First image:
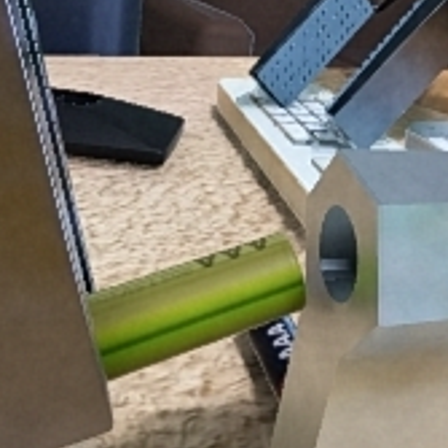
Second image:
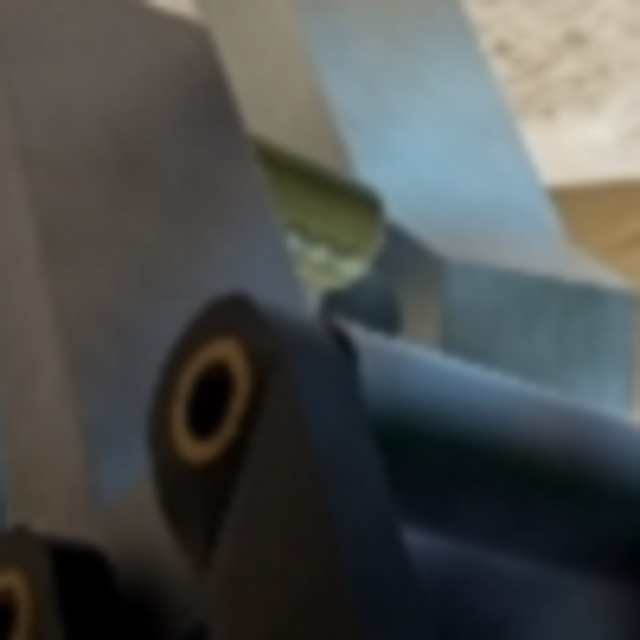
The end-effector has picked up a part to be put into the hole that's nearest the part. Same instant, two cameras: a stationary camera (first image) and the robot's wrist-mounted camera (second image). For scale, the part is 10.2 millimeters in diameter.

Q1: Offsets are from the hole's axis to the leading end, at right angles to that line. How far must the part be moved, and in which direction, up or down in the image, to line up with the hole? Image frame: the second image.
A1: 8 mm down

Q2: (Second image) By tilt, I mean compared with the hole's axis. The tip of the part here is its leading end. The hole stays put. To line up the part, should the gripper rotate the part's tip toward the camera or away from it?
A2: Rotate the tip 13° away from the camera.

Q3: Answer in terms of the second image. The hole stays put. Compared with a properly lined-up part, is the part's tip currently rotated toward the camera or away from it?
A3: The tip is rotated 13° toward the camera.

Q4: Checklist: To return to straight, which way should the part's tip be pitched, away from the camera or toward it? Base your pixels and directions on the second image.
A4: The tip should be pitched 13° away from the camera.

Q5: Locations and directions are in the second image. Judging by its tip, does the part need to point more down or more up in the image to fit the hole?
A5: up

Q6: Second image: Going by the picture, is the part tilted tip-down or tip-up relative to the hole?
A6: tip-down

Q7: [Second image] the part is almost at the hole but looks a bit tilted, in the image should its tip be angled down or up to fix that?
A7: its tip should be angled up.
